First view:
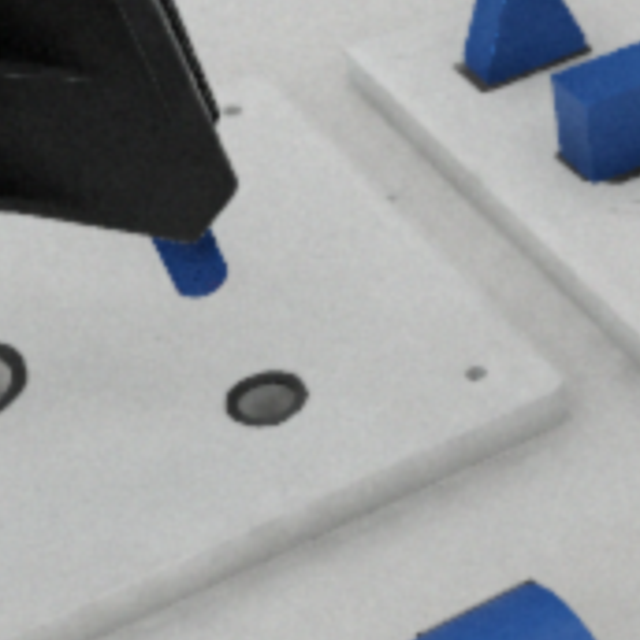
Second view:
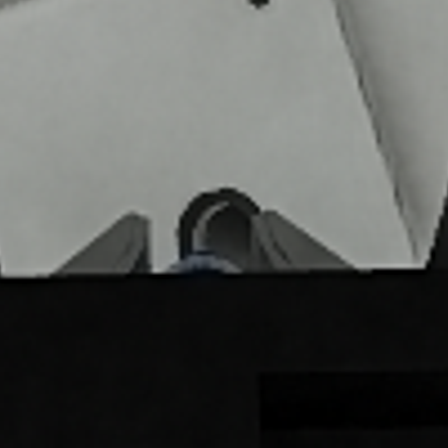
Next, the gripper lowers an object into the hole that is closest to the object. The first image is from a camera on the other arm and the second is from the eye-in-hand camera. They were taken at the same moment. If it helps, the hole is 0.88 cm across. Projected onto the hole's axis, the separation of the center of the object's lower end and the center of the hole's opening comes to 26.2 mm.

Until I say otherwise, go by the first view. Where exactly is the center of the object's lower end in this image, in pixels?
(201, 277)
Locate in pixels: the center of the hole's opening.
(266, 398)
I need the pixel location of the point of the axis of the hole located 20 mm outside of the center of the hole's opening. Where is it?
(242, 297)
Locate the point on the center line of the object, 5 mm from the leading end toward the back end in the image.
(191, 254)
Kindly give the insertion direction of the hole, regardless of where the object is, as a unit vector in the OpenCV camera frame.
[0.02, 0.76, 0.65]
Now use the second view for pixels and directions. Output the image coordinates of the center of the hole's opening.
(223, 239)
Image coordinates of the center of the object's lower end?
(199, 288)
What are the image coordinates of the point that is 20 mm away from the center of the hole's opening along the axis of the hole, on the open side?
(197, 240)
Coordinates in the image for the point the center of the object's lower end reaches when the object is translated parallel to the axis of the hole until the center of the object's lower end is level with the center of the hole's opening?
(232, 281)
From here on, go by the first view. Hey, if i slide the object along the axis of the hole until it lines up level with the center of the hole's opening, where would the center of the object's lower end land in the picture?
(234, 411)
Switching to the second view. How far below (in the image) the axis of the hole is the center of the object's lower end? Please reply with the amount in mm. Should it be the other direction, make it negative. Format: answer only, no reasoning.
5
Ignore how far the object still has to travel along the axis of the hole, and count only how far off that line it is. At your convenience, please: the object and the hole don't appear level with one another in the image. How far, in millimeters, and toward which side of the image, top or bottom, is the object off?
Toward the bottom, 5 mm
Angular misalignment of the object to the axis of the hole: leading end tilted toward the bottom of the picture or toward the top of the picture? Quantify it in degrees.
up, 6 deg
